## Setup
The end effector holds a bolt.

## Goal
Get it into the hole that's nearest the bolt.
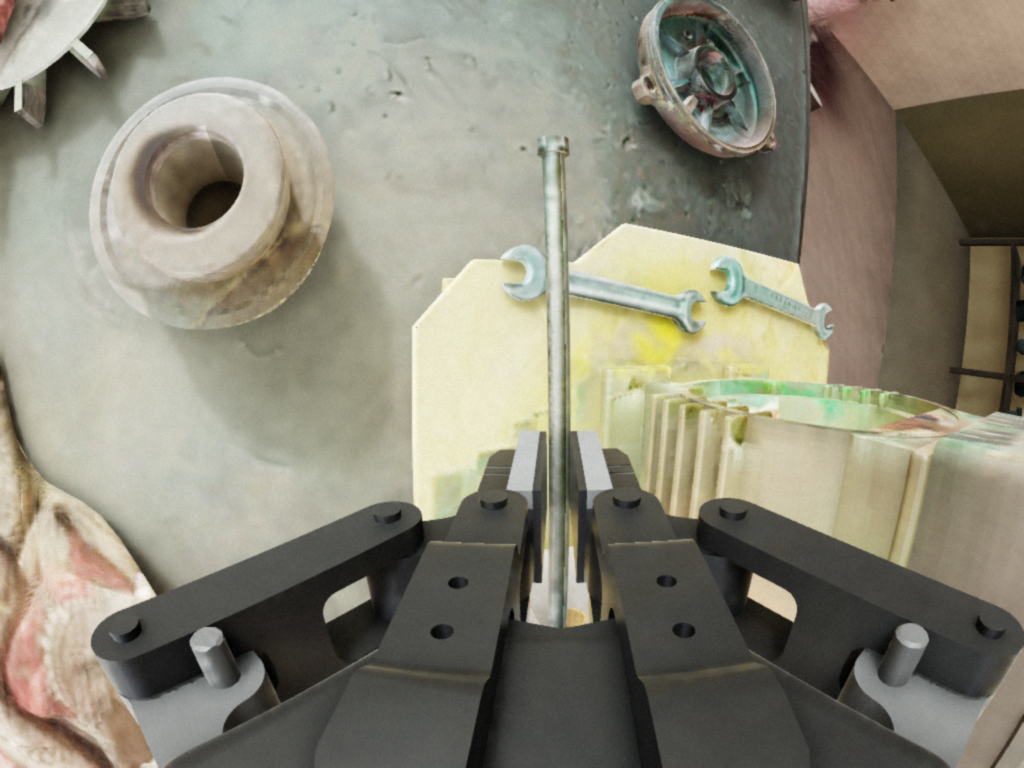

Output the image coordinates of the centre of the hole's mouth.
[568, 617]
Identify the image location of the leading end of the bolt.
[557, 623]
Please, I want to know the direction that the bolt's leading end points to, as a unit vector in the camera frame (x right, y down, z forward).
[0.02, 0.99, 0.16]
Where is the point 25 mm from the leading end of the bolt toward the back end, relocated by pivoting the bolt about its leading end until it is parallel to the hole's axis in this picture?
[562, 551]
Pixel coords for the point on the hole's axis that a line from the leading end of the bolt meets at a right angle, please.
[568, 613]
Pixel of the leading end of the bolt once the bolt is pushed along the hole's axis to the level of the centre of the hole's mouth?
[557, 627]
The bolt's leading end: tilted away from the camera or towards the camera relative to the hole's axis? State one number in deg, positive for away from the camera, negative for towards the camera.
+3
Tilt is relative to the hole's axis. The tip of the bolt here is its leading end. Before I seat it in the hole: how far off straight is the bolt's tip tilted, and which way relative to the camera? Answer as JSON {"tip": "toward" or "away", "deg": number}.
{"tip": "away", "deg": 3}
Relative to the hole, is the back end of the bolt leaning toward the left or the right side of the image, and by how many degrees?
Toward the left side, 2 degrees
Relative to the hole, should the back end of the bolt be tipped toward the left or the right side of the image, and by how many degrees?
Toward the right side, 2 degrees
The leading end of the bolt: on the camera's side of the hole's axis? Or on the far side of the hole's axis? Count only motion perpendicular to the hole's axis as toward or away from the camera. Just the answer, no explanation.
Camera's side
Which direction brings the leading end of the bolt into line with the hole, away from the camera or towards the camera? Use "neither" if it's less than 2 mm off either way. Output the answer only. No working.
Away
